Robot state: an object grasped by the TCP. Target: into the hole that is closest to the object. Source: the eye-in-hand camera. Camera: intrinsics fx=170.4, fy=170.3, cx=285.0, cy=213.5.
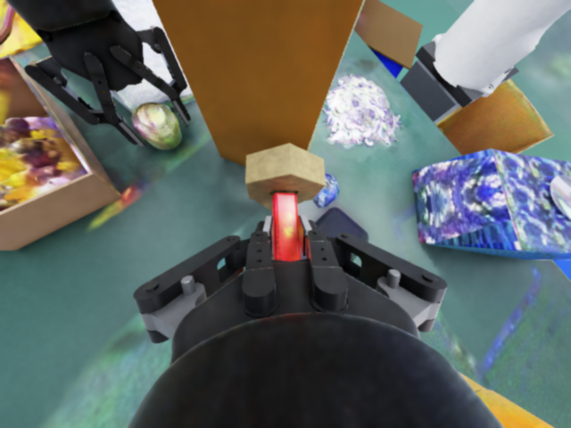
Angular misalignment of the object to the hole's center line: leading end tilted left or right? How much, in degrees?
left, 1 degree
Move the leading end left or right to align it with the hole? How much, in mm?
left, 0.2 mm
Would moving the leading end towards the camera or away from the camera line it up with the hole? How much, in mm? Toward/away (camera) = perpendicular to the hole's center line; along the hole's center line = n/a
Can't tell exactly from this view: probably between 1.0 mm towards and 12.0 mm away. I'd look again from closer, or from another side.
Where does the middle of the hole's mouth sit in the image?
(284, 193)
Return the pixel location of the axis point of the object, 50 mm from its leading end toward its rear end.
(286, 243)
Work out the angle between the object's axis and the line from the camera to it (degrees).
69 degrees
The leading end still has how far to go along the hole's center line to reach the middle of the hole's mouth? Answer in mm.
2.5 mm
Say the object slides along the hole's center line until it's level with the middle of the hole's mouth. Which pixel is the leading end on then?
(284, 191)
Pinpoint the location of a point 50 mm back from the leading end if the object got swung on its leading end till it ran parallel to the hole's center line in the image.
(285, 243)
